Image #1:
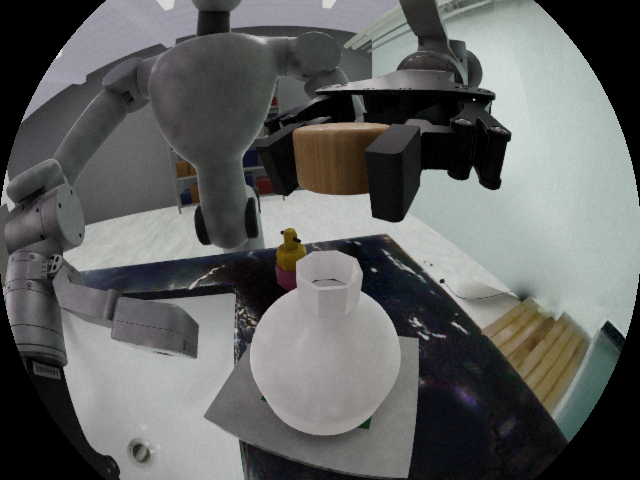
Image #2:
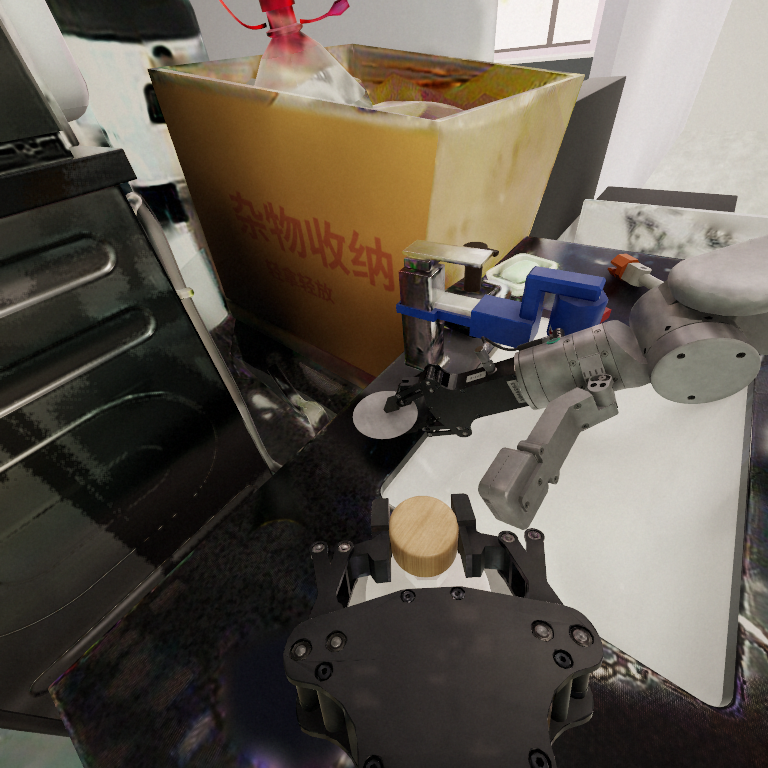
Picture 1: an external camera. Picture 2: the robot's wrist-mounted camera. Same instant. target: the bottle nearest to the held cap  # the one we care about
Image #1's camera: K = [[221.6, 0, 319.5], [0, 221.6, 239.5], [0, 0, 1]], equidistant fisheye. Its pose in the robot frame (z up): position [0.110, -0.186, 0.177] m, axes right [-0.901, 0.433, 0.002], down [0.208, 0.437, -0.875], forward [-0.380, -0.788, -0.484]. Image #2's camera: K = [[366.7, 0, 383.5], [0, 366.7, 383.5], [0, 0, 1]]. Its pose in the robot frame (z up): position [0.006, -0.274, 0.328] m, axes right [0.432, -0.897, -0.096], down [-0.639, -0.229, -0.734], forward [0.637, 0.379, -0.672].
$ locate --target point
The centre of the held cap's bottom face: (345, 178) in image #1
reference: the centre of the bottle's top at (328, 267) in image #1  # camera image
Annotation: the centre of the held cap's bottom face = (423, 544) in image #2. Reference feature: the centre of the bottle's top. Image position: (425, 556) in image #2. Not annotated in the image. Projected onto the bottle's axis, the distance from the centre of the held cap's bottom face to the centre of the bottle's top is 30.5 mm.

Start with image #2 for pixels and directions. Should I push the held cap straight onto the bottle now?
No. Tilt the held cap's tail end 6° toward the viewer, pivoting on its leading end. Move the held cap 7 mm away from the viewer. Then push it straight on.
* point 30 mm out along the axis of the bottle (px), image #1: (330, 183)
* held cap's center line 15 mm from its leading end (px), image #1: (343, 130)
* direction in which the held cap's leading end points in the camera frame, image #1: [0.07, 0.83, 0.55]
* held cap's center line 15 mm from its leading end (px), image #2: (423, 525)
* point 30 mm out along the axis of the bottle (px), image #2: (424, 529)
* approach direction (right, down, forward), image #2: [0.10, 0.73, 0.67]
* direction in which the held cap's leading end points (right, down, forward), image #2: [0.08, 0.80, 0.59]
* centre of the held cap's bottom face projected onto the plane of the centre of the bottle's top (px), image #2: (425, 570)
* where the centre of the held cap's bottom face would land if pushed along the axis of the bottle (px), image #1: (341, 259)
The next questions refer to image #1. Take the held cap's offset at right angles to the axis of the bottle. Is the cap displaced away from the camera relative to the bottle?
Yes
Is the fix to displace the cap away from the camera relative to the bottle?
No
